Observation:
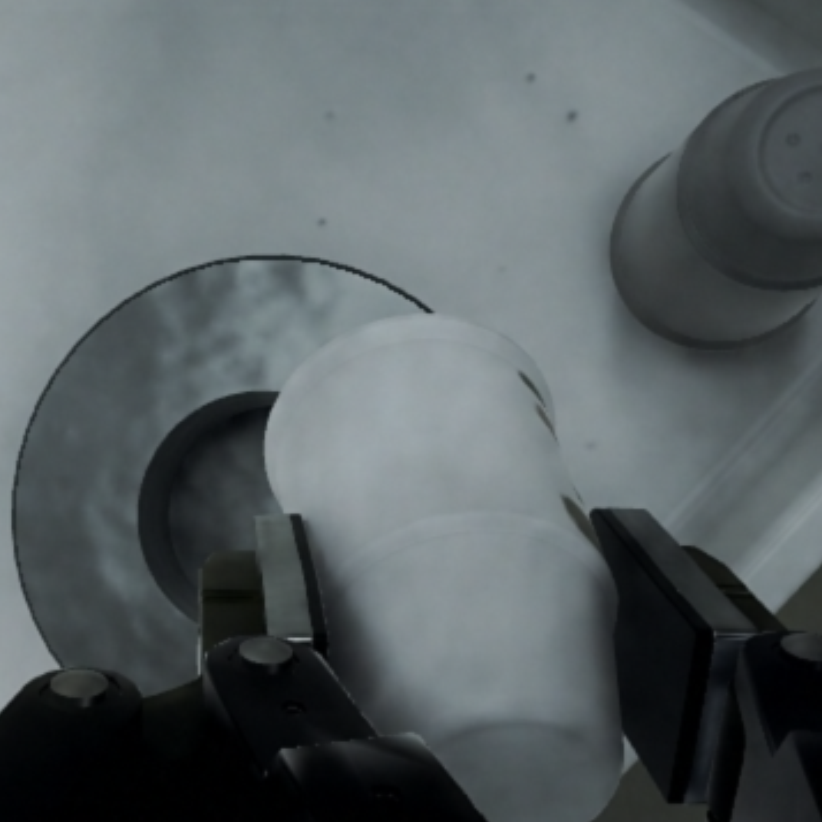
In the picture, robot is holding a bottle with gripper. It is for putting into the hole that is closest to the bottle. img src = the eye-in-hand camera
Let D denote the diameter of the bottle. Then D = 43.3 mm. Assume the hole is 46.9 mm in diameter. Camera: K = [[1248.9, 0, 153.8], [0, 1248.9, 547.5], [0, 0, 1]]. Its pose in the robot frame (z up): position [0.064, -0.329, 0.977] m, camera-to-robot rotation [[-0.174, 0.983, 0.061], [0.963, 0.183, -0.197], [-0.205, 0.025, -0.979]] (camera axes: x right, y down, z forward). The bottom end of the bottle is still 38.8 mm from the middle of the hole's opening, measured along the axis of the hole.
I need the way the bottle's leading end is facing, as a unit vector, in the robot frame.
[-0.57, -0.26, -0.78]
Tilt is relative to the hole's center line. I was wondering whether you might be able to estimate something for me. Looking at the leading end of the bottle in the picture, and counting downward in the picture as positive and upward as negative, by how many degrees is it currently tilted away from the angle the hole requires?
-37.2°
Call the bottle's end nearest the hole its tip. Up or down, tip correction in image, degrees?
Down 37.2°
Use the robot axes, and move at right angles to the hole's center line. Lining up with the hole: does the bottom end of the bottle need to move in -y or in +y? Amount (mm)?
-y, 24.6 mm
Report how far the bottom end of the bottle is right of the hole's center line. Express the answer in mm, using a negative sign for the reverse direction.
27.1
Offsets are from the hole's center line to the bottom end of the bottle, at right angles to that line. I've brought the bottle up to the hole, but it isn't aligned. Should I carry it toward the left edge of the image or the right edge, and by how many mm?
The left edge, 27.1 mm
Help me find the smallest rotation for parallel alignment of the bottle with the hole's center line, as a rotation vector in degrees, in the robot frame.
[16, -35, 0]
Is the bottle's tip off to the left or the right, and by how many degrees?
The left, 9.0°
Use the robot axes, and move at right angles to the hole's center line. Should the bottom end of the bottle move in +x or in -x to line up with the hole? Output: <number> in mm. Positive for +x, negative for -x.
16.5
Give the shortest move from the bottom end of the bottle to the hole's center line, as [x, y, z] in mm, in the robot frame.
[16.5, -24.6, 0.0]
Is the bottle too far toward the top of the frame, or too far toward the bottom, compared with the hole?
Too far toward the top
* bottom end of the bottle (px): [406, 438]
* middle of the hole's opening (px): [259, 516]
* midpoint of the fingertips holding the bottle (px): [436, 579]
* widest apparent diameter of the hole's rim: 251 px
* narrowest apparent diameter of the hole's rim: 248 px
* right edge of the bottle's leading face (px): [551, 424]
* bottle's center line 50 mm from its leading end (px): [468, 669]
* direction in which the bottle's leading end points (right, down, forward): [0.01, -0.62, 0.78]
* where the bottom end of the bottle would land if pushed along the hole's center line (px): [408, 451]
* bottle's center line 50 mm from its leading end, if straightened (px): [403, 411]
